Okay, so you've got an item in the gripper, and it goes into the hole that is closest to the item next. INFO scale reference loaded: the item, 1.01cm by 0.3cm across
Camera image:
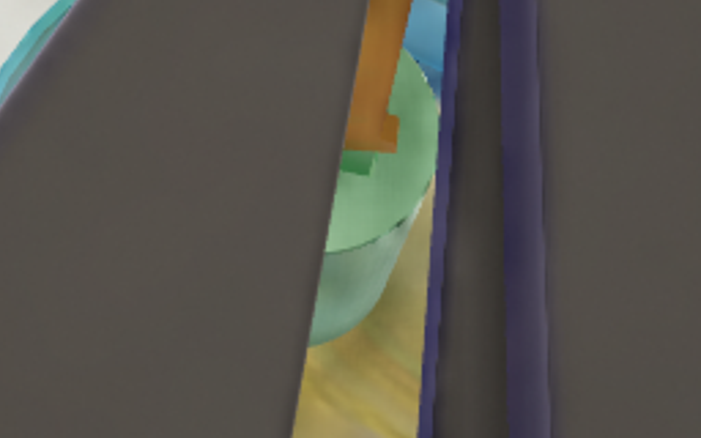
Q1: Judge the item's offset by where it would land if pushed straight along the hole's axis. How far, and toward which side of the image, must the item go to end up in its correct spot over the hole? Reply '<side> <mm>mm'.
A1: left 3.9mm
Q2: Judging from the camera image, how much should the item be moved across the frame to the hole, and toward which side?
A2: 3.9 mm toward the left
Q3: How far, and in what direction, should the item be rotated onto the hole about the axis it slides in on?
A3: 9 degrees clockwise
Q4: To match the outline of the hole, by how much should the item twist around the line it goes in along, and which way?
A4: Clockwise, 9°.
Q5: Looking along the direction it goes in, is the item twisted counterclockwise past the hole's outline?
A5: Yes.
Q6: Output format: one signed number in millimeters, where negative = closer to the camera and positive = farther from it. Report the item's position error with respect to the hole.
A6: -1.7
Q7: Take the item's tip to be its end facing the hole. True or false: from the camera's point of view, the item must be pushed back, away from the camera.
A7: True
